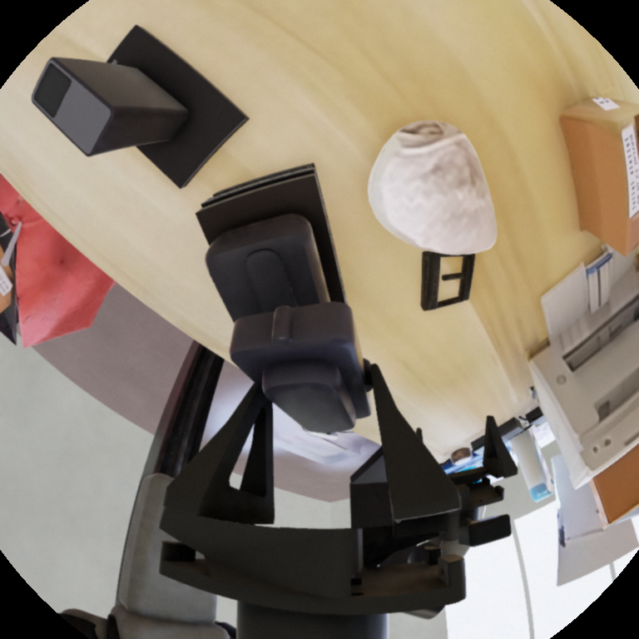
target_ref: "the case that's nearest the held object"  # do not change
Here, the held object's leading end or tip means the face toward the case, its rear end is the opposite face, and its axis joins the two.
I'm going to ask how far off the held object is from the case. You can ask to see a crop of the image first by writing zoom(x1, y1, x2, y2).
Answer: zoom(130, 200, 440, 510)
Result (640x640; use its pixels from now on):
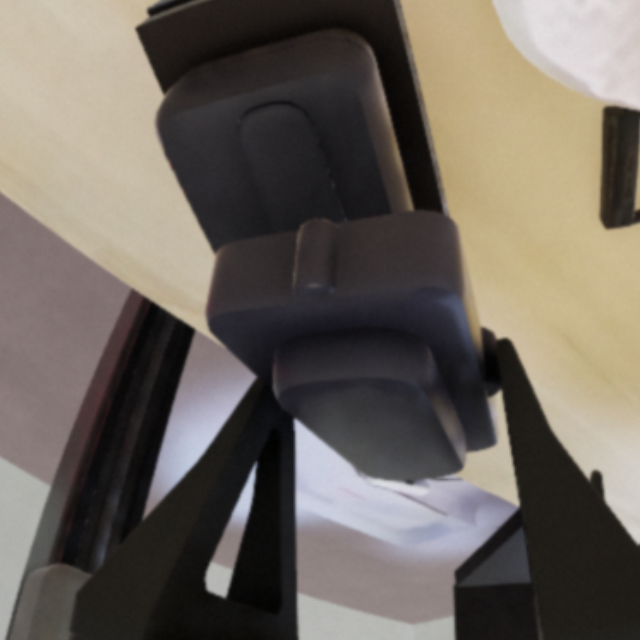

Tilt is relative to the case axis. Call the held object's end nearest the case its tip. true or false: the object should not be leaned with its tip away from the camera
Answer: false

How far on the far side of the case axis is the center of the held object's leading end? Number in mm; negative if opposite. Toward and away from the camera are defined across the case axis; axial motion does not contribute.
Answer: -4.3

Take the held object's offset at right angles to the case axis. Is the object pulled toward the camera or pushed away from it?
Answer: pulled

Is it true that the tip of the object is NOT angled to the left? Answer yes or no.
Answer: no
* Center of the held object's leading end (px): (386, 348)
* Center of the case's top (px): (314, 244)
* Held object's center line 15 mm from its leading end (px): (387, 403)
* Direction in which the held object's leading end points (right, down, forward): [-0.02, -0.80, 0.60]
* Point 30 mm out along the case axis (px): (305, 311)
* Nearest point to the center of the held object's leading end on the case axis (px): (299, 353)
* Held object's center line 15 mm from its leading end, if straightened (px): (387, 395)
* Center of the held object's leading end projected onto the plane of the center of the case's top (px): (385, 239)
